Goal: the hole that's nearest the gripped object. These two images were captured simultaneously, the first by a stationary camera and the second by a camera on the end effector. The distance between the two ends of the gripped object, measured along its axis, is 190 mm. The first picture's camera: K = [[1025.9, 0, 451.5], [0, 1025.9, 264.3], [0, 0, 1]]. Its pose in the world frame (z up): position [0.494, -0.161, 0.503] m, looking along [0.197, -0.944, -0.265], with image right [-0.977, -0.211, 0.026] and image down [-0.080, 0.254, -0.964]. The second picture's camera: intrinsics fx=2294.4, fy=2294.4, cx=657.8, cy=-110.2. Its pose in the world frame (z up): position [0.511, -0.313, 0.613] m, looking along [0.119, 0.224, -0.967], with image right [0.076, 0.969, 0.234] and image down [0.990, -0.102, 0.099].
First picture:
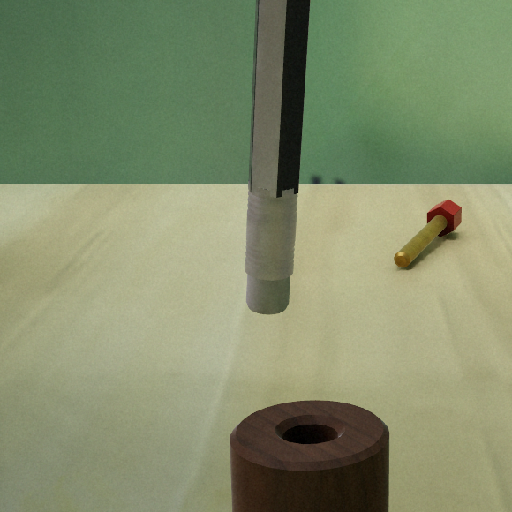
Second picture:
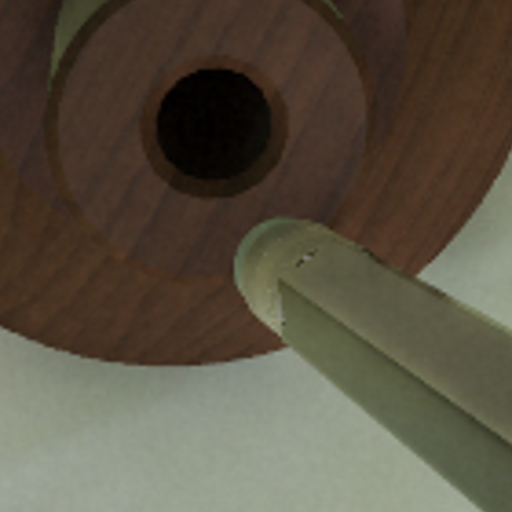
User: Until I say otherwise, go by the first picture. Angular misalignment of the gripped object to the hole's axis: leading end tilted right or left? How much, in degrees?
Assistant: left, 4°

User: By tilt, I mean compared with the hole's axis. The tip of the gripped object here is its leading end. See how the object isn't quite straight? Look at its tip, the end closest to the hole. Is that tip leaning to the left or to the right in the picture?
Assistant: Left

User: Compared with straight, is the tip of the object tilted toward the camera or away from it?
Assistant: The tip is tilted 9° away from the camera.

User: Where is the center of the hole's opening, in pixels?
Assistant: (310,428)

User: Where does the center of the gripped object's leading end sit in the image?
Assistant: (267,307)

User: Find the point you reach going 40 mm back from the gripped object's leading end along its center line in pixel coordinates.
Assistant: (280,55)

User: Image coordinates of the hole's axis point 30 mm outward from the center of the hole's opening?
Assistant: (308,252)

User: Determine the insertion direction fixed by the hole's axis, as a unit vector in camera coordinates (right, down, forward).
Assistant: [-0.03, 0.96, 0.27]

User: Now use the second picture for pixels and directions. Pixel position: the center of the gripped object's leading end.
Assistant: (278,263)

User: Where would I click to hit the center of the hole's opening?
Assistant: (214,127)

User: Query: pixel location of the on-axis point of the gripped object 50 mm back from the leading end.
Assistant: (458,384)

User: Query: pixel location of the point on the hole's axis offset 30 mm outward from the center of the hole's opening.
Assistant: (236,217)

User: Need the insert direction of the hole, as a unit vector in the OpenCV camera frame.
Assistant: [-0.23, -0.10, 0.97]

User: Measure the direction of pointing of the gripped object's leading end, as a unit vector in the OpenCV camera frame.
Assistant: [-0.33, 0.03, 0.94]

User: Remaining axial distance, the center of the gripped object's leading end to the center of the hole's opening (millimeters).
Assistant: 21.2 mm

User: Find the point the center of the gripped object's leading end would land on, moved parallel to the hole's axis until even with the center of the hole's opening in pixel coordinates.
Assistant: (259,194)

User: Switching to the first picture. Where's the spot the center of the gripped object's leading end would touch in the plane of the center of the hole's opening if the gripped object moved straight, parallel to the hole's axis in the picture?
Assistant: (270,432)

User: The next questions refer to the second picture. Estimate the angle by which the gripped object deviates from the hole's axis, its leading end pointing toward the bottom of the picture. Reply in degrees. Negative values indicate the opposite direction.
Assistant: 7

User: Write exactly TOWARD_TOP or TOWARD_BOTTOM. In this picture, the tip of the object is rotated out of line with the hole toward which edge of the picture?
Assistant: TOWARD_BOTTOM
